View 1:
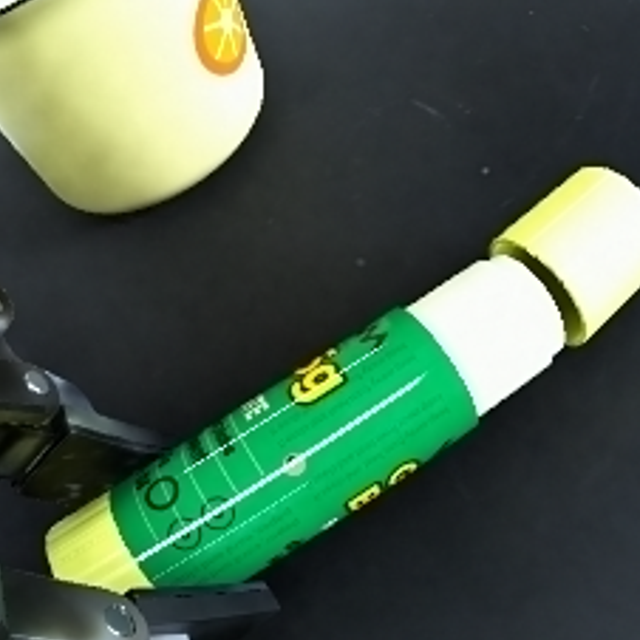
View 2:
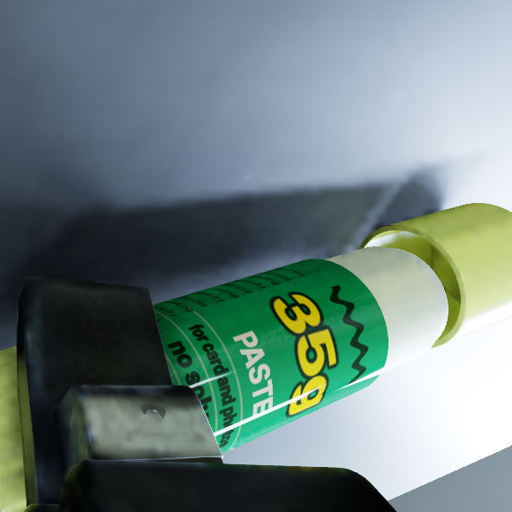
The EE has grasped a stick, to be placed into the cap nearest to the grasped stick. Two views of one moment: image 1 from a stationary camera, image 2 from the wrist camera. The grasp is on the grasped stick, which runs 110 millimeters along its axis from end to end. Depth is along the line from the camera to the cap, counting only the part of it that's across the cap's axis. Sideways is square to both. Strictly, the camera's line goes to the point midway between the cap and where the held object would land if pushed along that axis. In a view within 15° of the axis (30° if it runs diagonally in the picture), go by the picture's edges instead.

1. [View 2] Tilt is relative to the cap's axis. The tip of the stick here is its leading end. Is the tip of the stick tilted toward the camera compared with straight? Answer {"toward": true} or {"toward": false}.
{"toward": false}

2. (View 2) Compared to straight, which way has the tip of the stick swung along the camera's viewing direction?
Away from the camera

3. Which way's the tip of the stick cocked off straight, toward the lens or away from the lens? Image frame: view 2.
Away

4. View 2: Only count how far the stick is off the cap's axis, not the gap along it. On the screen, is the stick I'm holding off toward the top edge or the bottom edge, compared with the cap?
bottom
